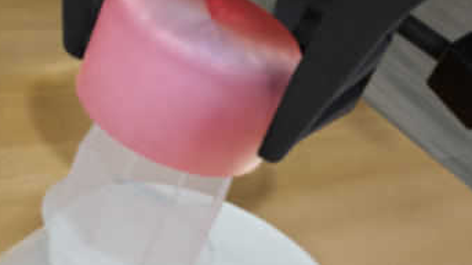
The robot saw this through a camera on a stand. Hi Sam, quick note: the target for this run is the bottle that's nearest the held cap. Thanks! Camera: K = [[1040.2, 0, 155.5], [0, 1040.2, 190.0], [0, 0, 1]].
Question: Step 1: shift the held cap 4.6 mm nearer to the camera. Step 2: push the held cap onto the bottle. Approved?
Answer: Not yet. That move goes the wrong way. Shift the held cap 4.6 mm further from the camera. Then guide it straight on.
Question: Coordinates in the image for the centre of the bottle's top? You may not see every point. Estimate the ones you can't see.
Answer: (157, 161)
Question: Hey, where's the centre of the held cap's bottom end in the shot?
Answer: (171, 113)
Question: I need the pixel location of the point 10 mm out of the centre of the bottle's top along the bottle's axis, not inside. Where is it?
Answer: (178, 111)
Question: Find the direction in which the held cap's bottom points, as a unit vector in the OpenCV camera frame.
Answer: [-0.35, 0.78, 0.52]
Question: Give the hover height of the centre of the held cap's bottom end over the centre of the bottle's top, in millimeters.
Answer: 11.7
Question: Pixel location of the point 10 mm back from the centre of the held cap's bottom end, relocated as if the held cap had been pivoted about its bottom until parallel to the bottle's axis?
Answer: (194, 59)
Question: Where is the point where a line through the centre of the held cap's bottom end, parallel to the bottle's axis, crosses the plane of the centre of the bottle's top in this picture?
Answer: (147, 172)
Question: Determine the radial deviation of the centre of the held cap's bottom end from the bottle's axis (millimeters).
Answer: 4.7
